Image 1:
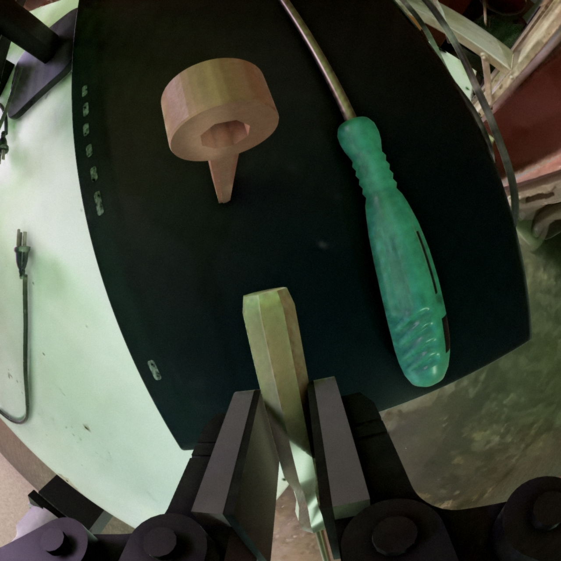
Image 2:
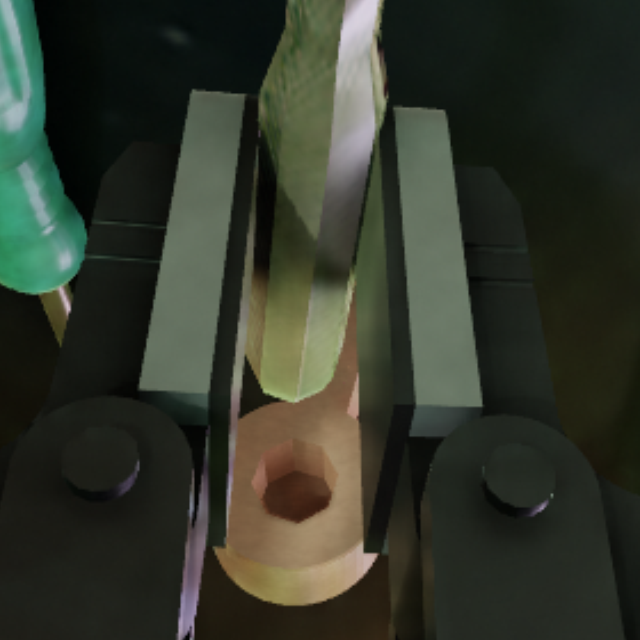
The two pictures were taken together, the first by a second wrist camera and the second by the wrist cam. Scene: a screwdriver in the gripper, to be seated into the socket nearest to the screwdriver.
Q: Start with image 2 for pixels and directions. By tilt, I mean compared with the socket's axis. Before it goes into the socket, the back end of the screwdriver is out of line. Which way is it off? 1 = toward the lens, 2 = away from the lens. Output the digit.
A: 1
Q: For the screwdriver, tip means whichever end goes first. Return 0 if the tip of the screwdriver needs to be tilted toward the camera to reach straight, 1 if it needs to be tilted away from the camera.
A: 0
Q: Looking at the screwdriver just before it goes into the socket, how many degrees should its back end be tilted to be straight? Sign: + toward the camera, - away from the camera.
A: -2°
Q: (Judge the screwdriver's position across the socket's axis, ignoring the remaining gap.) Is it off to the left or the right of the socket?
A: right
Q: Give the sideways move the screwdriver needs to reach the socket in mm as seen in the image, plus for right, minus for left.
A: -0.8 mm
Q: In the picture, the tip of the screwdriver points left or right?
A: left
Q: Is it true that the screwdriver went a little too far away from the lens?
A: No
